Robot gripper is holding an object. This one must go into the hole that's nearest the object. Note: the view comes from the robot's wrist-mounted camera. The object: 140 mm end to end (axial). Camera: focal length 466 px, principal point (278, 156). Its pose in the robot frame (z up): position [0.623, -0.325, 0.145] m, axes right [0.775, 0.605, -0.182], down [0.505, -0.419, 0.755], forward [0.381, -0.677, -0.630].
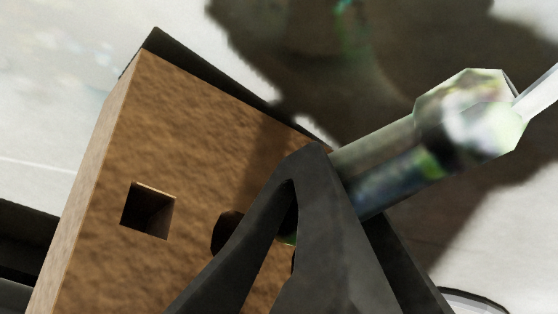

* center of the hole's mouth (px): (239, 243)
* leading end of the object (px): (278, 223)
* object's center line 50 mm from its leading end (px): (413, 146)
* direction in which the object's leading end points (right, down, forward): [-0.69, 0.48, 0.54]
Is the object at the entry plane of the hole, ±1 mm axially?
no
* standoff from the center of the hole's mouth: 20.0 mm
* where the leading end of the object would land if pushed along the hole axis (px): (243, 242)
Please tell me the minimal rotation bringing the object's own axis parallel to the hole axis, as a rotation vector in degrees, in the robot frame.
[8, 0, 5]
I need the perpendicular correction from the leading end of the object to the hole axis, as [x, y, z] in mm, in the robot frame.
[-1.4, 0.0, 1.0]
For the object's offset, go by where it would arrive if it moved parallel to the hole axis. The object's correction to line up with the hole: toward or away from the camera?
Toward
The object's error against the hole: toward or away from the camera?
Away
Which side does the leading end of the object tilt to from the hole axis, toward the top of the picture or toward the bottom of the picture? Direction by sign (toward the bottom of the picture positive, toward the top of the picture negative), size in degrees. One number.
1.5
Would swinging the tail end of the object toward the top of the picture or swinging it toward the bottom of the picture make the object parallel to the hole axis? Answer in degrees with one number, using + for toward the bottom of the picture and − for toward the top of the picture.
1.5
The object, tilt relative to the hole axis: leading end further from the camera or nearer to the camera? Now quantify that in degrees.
nearer, 9.9°
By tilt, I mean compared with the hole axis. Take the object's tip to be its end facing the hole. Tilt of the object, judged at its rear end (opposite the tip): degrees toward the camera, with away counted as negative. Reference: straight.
-9.9°
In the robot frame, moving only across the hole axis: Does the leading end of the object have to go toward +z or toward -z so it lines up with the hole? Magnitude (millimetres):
+z, 1.0 mm
